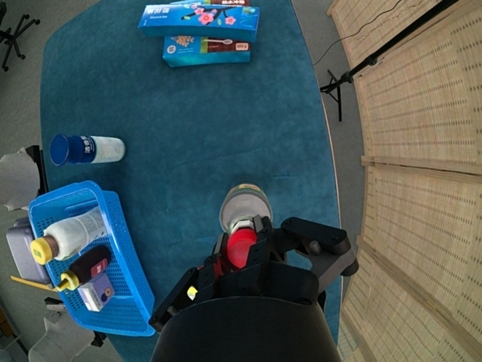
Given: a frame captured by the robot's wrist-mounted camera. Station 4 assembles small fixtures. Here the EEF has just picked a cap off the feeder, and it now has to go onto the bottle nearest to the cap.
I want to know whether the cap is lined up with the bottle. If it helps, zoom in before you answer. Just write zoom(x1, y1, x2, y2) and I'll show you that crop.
zoom(190, 190, 290, 290)
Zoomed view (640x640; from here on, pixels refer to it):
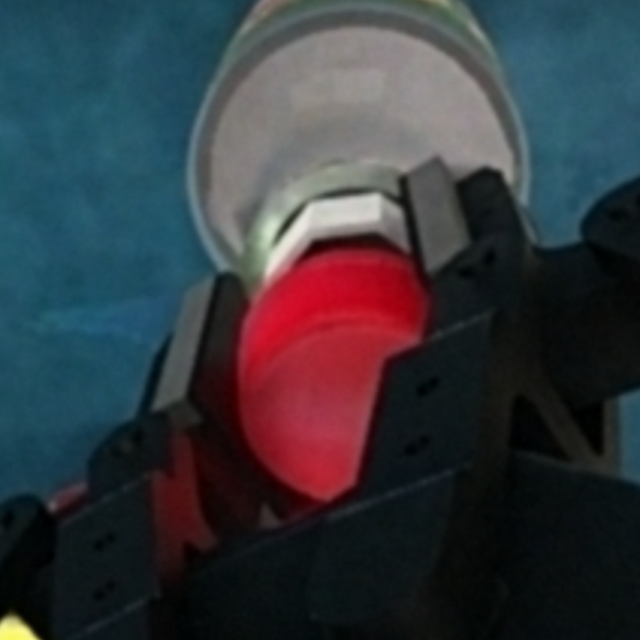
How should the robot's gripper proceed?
Swing the cap's back end 6° closer to the camera, pivoting on its leading end. Shift the cap 4.7 mm closer to the camera. Then slide it straight on.
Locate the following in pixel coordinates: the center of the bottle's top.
(355,306)
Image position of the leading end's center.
(356,352)
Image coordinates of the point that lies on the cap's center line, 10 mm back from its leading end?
(357,390)
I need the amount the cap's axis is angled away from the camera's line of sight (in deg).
29
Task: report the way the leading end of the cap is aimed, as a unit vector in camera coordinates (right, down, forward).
[0.01, -0.22, 0.98]
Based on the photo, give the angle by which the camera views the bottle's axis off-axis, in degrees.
22
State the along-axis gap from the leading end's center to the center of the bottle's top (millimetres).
5.0
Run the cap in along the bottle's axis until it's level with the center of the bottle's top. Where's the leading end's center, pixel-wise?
(356,338)
